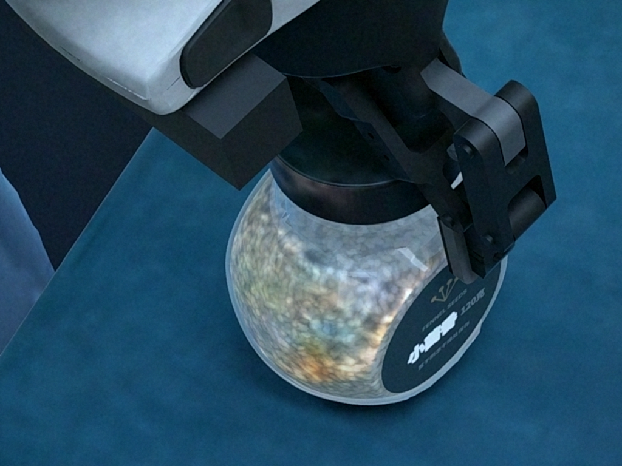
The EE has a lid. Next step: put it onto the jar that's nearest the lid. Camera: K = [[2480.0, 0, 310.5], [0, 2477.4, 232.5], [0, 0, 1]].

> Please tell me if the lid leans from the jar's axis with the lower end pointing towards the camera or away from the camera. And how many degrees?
0°
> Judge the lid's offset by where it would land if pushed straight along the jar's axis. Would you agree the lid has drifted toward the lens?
No
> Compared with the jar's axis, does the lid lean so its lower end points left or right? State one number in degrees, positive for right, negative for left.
5
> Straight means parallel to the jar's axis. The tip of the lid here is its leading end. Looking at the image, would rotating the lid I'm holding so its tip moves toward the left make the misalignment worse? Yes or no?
No
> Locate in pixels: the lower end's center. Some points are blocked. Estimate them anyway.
[368, 144]
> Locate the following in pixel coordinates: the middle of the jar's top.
[366, 158]
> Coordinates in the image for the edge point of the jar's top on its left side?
[272, 159]
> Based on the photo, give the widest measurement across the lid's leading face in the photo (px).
203
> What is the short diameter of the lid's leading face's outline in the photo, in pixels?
158
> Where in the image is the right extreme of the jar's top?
[460, 156]
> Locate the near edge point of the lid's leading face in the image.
[370, 226]
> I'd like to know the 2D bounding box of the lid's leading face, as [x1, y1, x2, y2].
[267, 66, 469, 226]
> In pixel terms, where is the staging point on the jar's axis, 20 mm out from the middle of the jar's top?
[365, 119]
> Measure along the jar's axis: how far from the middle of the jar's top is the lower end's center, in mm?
5.7 mm
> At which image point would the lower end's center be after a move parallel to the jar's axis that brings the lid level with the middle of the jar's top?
[368, 155]
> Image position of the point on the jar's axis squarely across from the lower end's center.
[365, 147]
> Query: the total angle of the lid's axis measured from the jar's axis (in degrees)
5
